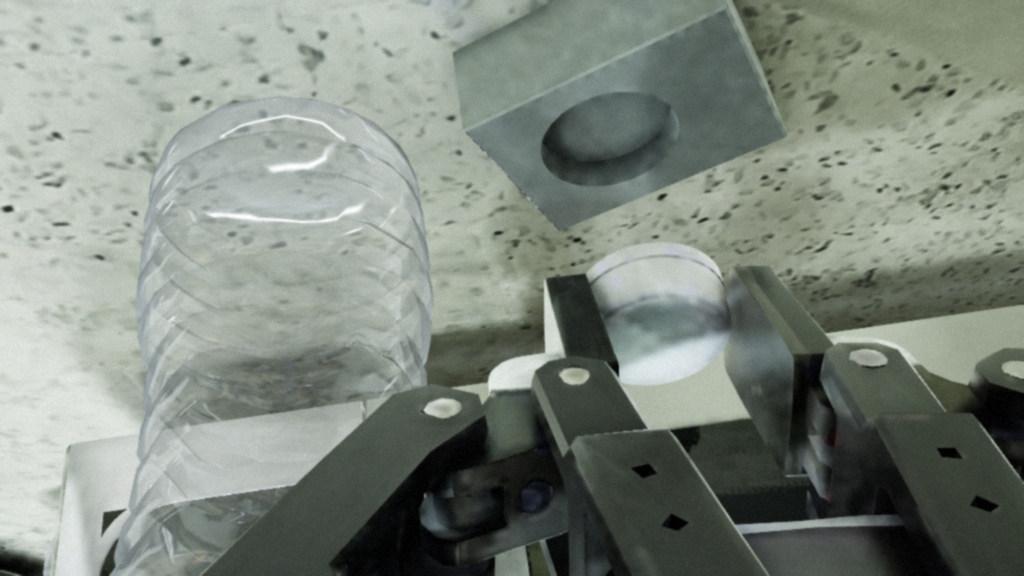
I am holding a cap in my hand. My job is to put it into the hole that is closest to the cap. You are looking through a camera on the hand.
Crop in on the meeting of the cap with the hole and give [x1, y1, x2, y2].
[430, 90, 830, 490]
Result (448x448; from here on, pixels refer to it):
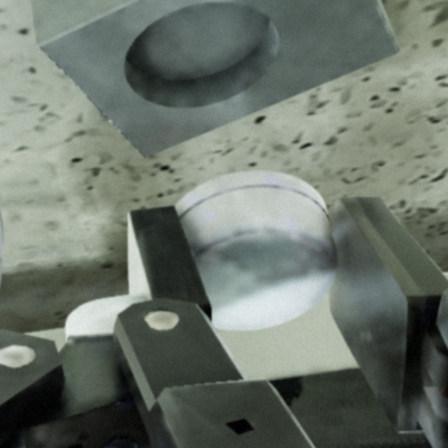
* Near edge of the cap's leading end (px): [229, 171]
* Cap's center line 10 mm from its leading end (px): [254, 274]
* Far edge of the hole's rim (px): [212, 104]
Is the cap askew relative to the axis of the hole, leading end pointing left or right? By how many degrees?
0°
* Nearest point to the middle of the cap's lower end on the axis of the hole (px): [240, 223]
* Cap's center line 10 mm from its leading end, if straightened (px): [256, 280]
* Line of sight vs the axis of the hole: 51°
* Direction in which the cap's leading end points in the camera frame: [-0.08, -0.73, 0.68]
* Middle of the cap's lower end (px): [243, 228]
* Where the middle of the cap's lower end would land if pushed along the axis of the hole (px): [204, 64]
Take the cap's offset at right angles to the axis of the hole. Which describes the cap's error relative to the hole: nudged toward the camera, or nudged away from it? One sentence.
It's nudged away from the camera.
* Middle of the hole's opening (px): [201, 58]
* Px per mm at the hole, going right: 5.5
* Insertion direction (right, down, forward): [-0.13, -0.84, 0.52]
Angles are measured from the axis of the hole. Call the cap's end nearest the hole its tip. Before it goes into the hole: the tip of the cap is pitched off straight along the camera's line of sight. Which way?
Away from the lens
